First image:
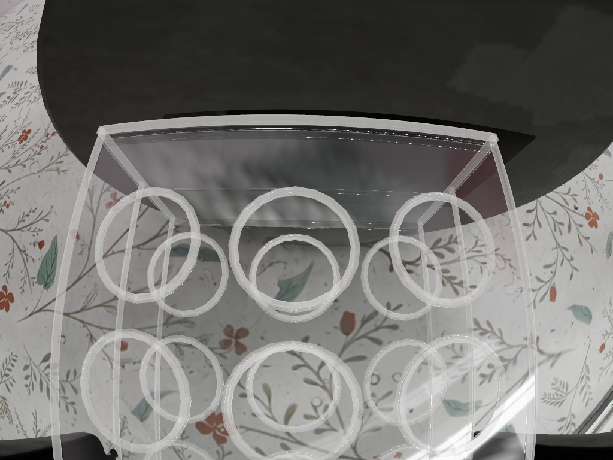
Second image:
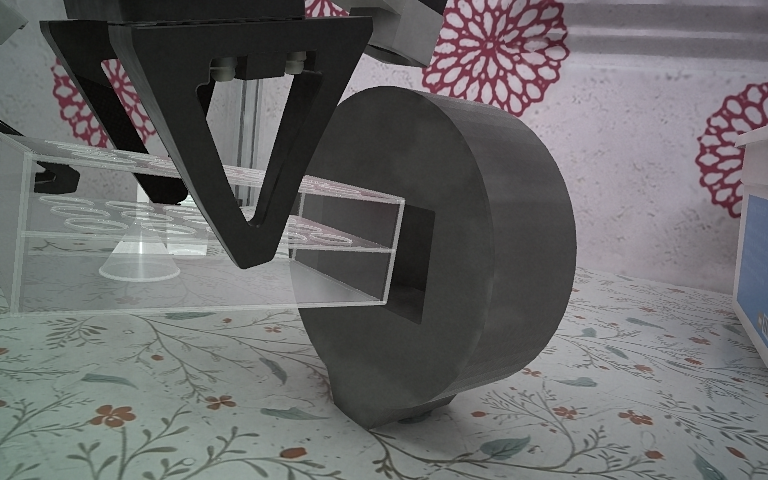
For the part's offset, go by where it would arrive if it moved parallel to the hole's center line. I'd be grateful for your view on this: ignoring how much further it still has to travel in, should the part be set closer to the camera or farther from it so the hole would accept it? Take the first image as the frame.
farther

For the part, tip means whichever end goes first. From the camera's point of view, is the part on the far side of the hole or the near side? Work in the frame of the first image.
The near side

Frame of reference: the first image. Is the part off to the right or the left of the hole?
It's off to the left.

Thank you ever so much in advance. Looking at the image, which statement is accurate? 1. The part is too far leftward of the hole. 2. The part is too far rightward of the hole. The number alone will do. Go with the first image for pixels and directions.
1

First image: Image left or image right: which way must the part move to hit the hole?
Image right

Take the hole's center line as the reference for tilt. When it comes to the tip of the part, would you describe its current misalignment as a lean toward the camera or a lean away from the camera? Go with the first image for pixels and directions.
Away

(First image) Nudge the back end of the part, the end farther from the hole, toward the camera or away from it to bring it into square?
Away from it

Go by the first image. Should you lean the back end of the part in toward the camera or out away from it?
away
